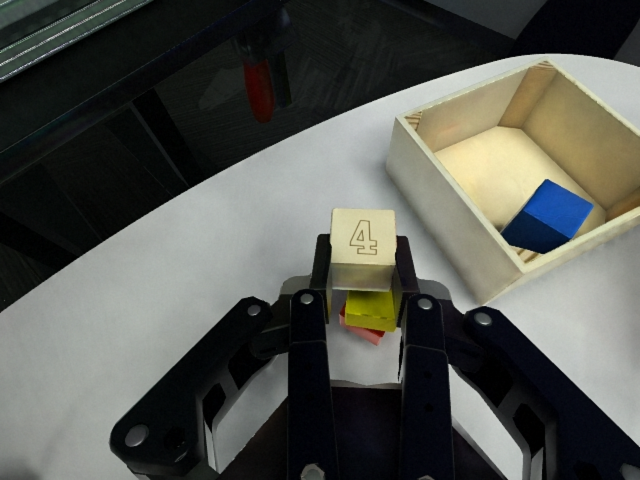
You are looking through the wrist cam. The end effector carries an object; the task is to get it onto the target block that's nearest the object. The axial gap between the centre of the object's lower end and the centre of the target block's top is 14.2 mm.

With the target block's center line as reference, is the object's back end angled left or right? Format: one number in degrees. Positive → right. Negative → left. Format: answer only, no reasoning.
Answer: -2

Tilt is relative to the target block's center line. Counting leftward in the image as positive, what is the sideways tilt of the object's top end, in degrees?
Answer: 2°

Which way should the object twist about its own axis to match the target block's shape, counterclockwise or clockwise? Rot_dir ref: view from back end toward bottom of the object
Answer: clockwise

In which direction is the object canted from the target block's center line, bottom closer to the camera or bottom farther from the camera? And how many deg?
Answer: closer, 5 degrees

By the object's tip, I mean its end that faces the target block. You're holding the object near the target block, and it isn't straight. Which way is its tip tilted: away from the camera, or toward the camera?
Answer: toward

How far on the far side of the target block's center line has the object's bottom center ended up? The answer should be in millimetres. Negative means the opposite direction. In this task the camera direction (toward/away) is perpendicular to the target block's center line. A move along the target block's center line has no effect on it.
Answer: 6
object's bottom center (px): (360, 264)
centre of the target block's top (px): (376, 289)
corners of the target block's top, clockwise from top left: (352, 260), (406, 267), (402, 322), (344, 312)
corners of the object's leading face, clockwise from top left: (333, 239), (388, 241), (390, 292), (330, 290)
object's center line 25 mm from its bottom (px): (362, 238)
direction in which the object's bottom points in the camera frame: [0.06, 0.54, 0.84]
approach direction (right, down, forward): [0.06, 0.45, 0.89]
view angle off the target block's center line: 20 degrees
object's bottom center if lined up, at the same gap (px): (378, 280)
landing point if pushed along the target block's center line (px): (359, 274)
